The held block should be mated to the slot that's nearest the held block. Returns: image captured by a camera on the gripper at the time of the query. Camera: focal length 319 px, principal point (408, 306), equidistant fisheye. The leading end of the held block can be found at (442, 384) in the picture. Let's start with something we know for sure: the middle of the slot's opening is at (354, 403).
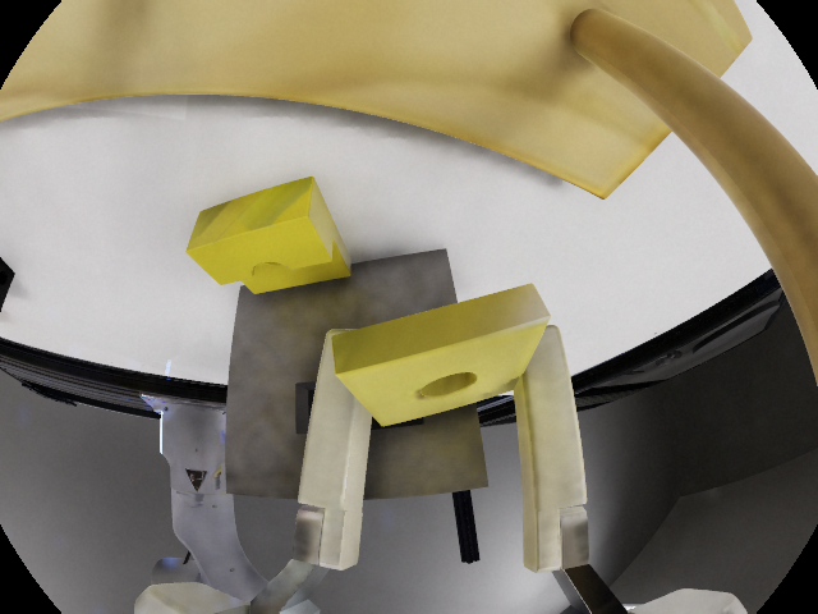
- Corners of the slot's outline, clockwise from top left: (295, 383), (417, 369), (424, 424), (295, 434)
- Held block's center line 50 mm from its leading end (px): (435, 309)
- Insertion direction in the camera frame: [0.12, 0.45, 0.89]
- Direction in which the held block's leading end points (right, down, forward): [0.12, 0.55, 0.82]
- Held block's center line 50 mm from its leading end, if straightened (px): (437, 333)
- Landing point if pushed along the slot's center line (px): (442, 386)
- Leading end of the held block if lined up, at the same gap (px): (352, 402)
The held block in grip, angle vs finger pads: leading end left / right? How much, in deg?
0°
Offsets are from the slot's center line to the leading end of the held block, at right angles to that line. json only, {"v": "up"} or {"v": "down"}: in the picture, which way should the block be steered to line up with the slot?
{"v": "down"}
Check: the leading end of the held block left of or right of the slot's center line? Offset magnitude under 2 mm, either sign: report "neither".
Right
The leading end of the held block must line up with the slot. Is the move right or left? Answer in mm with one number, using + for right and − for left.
-33.4
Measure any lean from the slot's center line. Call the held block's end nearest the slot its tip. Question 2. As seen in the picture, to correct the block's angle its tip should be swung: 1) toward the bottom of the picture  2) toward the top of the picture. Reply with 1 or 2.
2
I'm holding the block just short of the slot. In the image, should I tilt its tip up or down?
Up
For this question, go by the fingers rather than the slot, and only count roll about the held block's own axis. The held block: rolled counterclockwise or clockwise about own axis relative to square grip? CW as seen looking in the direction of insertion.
Counterclockwise
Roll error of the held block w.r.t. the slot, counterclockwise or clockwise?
Counterclockwise
